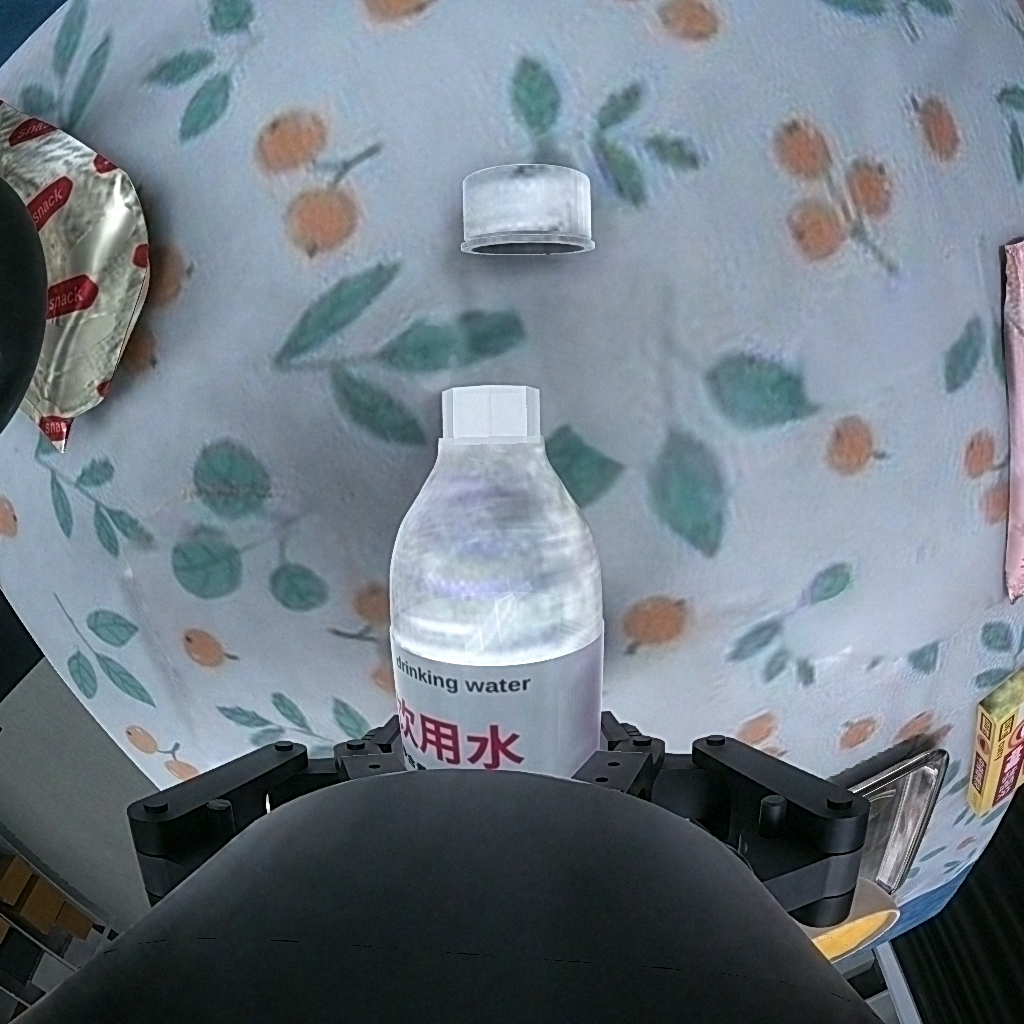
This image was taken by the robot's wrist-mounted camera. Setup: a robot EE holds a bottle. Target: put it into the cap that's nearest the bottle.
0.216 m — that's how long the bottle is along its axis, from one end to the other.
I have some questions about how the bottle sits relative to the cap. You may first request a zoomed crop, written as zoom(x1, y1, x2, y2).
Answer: zoom(200, 220, 710, 730)
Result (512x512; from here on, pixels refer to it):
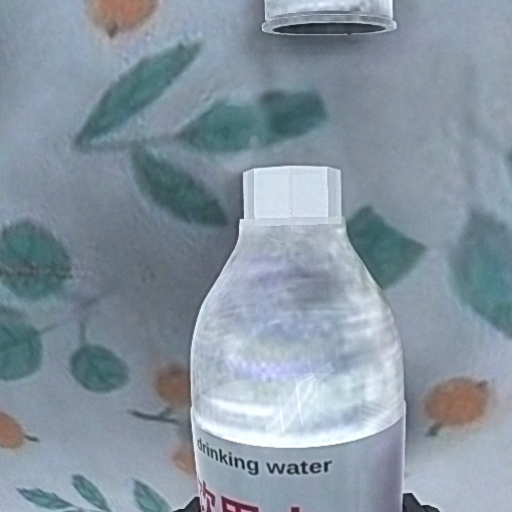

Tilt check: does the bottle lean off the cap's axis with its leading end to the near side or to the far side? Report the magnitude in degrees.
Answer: 14° to the far side

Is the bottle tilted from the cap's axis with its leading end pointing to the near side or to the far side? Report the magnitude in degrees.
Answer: 14° to the far side

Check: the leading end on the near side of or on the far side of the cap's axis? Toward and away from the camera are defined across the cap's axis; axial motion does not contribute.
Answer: Far side
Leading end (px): (291, 170)
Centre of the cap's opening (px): (329, 28)
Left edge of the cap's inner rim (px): (271, 30)
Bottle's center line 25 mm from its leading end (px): (294, 265)
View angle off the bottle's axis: 85°
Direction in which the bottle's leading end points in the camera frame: [-0.02, -0.99, -0.14]
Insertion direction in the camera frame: [-0.02, -0.93, -0.38]

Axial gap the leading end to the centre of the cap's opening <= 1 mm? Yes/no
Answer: No
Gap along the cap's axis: 36.0 mm
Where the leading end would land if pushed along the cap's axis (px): (287, 33)
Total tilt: 14°
